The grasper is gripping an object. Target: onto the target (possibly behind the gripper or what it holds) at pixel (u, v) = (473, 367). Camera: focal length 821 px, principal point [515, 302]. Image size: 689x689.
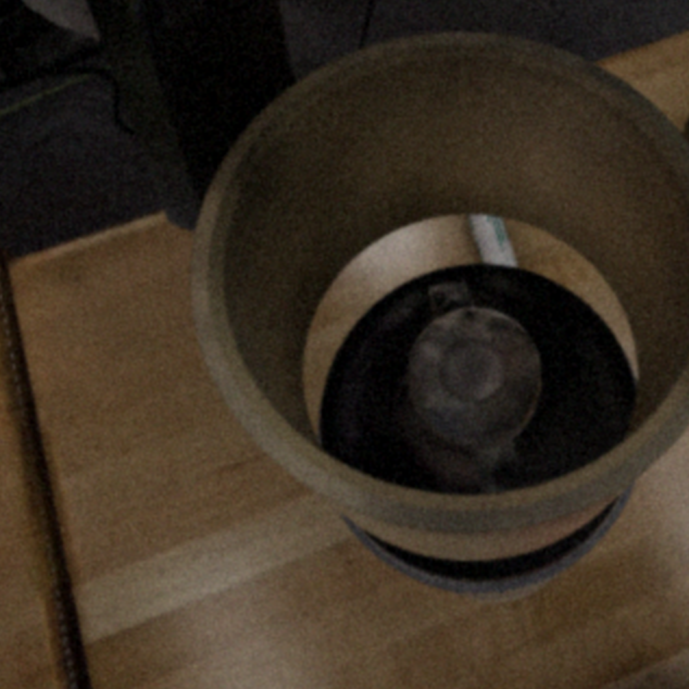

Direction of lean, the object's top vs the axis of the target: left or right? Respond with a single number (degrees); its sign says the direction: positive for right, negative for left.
2
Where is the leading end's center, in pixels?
[471, 363]
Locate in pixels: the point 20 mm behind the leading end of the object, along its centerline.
[471, 324]
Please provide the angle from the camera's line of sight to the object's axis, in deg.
17
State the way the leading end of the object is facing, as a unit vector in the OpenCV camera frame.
[-0.04, 0.36, 0.93]
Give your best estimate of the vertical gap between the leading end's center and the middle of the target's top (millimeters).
4.8
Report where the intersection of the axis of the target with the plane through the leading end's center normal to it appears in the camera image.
[472, 359]
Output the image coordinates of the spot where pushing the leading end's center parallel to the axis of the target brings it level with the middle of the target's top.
[473, 371]
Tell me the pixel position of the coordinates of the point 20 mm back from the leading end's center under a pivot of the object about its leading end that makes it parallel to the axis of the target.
[465, 324]
